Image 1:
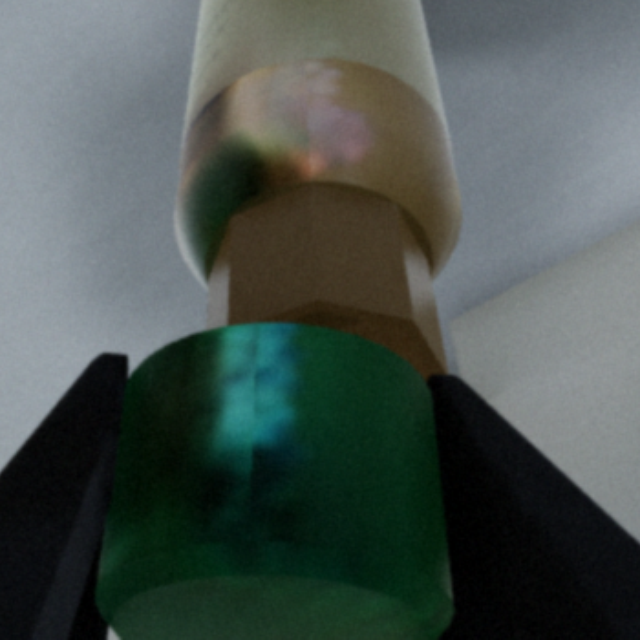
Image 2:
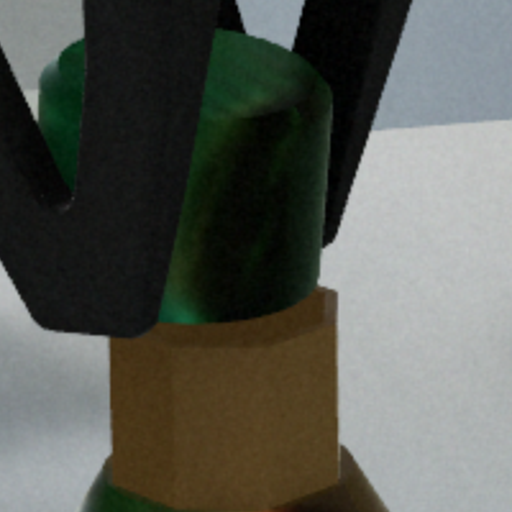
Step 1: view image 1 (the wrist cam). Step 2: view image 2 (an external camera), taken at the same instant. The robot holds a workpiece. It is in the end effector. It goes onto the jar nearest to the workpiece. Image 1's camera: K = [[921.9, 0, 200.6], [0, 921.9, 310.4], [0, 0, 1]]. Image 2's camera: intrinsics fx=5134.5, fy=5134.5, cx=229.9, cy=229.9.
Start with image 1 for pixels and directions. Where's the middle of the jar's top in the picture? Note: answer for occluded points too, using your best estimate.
(324, 386)

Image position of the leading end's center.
(276, 413)

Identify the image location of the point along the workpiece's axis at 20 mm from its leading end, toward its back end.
(276, 603)

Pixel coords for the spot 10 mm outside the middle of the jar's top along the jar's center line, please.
(328, 461)

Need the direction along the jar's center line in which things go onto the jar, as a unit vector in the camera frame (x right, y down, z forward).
[0.04, -0.71, 0.71]

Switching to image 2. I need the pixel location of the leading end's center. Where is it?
(174, 265)

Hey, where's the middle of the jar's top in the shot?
(223, 306)

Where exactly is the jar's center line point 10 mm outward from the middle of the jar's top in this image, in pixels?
(220, 220)

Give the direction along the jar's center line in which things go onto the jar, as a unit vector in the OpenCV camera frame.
[0.03, 0.95, 0.32]

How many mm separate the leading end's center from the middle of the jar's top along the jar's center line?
6 mm

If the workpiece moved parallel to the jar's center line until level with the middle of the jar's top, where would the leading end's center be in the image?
(176, 317)

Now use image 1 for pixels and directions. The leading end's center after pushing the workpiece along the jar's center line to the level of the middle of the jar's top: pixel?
(275, 369)

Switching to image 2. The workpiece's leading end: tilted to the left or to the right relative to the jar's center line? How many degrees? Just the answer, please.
Left, 5.9°

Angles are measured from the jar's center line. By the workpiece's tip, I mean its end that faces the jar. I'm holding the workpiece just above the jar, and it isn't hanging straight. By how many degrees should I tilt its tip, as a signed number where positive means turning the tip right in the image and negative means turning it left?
5.9°

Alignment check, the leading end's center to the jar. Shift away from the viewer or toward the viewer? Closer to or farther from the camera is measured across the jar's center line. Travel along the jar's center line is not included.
Away

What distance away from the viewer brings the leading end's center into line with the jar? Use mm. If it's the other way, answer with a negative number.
3

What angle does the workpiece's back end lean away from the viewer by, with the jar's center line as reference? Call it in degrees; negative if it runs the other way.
-4.3
